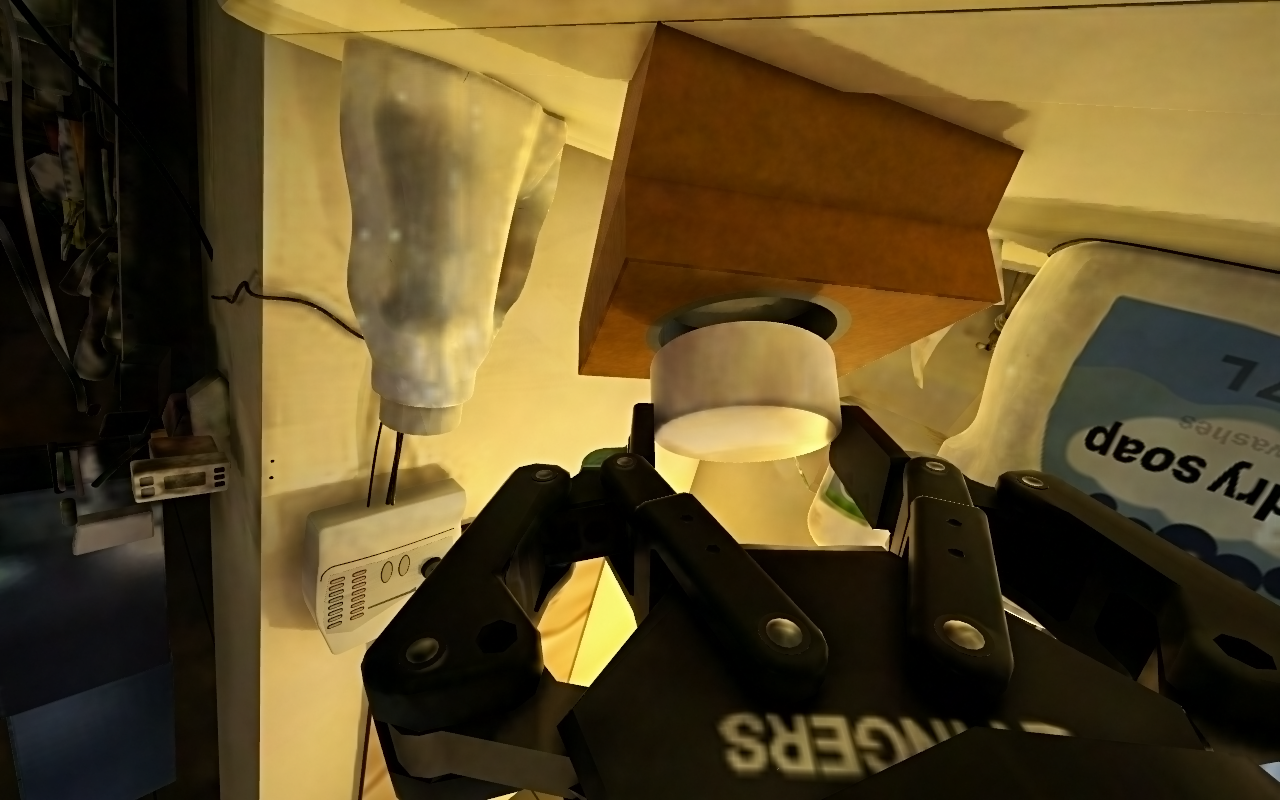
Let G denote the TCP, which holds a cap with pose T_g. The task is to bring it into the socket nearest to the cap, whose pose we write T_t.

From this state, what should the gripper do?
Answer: Swing the cap's tail end 8 degrees away from the camera, pivoting on its leading end. Move the cap 2.7 mm right and 12.1 mm away from the camera. Then guide it straight in.

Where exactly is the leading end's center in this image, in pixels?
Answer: (739, 365)

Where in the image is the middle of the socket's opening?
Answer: (744, 336)

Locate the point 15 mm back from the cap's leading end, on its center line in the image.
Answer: (741, 405)

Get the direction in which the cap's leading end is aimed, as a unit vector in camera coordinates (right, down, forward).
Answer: [0.02, -0.92, 0.39]

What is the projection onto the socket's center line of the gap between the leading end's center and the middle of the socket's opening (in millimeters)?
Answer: 15.5 mm

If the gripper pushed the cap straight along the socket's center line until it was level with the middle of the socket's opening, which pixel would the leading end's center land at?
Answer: (736, 324)

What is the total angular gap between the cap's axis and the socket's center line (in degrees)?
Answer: 8 degrees
